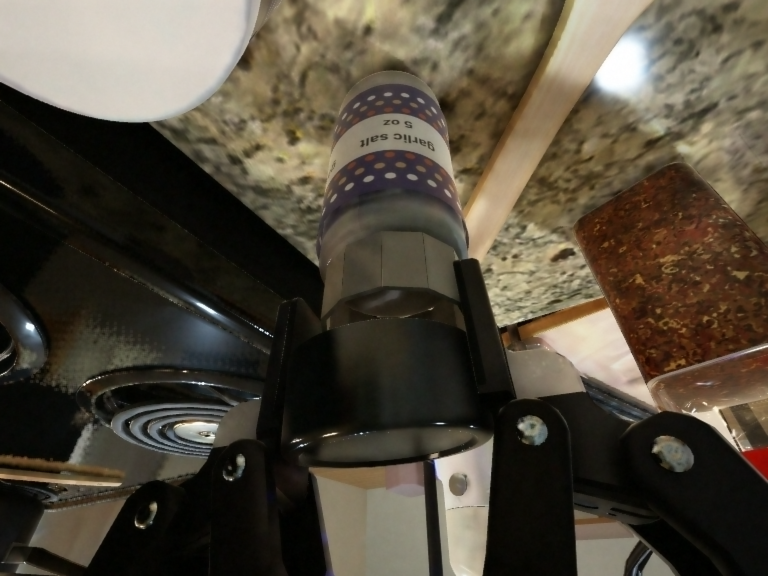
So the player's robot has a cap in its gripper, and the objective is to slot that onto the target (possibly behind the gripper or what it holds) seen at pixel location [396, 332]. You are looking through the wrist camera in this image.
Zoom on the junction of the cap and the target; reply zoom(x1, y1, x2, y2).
zoom(240, 250, 560, 570)
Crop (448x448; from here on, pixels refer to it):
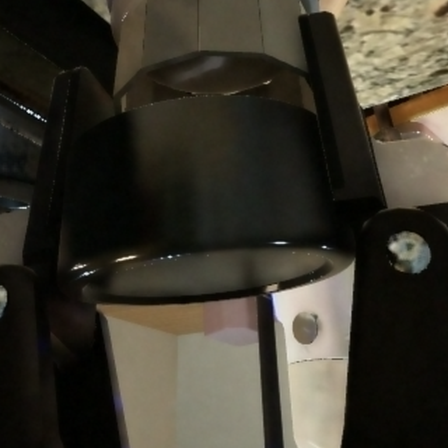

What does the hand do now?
Swing the cap's back end 3° left and 6° towards the camera, pivoting on its leading end. Shift the cap 3.2 mm right. Then push it straight on.

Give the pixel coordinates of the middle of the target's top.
(219, 115)

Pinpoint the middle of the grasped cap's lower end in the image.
(202, 152)

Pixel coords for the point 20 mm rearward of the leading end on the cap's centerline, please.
(209, 275)

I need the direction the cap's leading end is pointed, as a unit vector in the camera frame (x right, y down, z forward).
[-0.06, -0.84, 0.54]

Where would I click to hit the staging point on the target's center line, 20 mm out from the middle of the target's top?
(222, 223)

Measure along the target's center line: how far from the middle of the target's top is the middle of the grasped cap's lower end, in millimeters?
7.7 mm

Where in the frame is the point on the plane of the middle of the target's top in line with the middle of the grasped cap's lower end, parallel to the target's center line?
(201, 114)

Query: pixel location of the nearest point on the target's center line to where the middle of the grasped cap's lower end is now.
(220, 153)

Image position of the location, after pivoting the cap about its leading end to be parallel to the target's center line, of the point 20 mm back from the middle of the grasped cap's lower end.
(203, 273)
